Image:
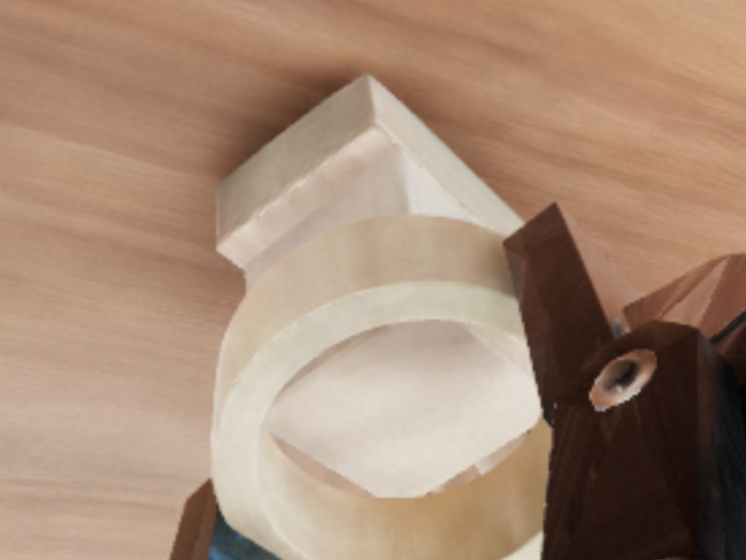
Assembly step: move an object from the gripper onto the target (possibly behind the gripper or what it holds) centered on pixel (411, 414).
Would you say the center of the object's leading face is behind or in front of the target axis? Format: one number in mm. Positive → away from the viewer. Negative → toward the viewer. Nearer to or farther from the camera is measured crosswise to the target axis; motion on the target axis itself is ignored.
-14.5
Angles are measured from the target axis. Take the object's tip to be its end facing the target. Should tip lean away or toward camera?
toward
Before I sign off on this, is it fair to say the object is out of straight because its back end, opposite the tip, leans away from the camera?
No
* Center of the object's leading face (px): [406, 379]
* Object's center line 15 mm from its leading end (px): [421, 461]
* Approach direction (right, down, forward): [-0.19, -0.70, 0.69]
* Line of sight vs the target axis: 48.8°
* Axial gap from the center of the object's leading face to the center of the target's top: 7.5 mm
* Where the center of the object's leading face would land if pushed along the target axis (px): [398, 332]
